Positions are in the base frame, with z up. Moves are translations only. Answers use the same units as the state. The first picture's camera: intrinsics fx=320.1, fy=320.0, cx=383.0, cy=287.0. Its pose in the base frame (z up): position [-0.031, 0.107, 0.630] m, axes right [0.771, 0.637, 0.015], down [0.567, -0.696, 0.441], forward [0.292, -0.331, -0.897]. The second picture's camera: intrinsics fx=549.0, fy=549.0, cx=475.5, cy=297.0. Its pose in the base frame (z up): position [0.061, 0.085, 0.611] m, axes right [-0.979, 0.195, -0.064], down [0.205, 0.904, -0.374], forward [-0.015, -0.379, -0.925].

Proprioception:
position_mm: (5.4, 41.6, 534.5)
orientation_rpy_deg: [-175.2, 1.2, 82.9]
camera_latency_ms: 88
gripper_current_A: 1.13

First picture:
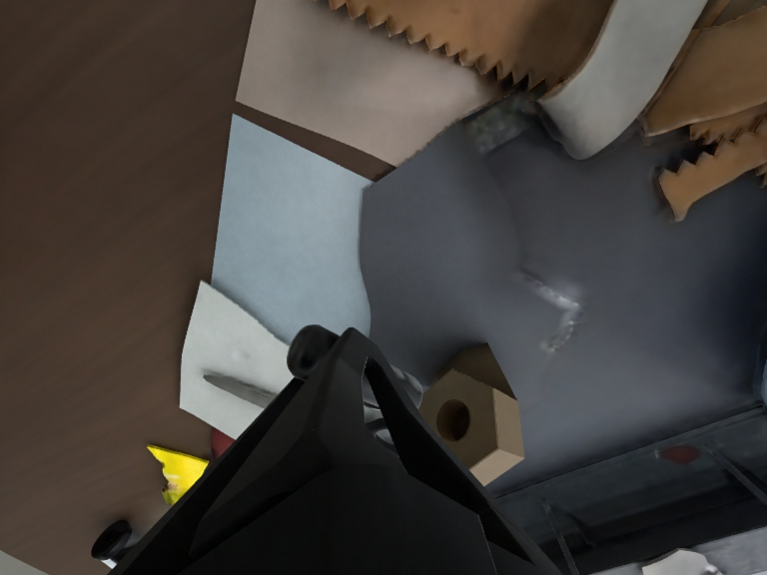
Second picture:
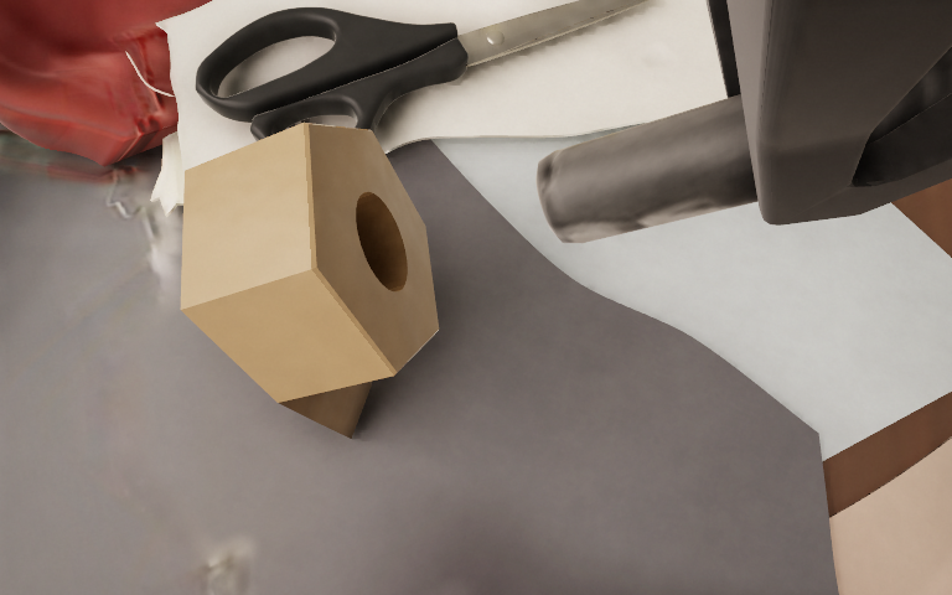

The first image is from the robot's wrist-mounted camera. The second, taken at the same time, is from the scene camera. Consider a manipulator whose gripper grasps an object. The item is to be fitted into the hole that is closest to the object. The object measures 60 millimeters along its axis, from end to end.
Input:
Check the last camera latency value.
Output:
88 ms
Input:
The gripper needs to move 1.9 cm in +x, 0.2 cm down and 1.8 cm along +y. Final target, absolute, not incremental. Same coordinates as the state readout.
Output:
(24.4, 59.6, 532.5)
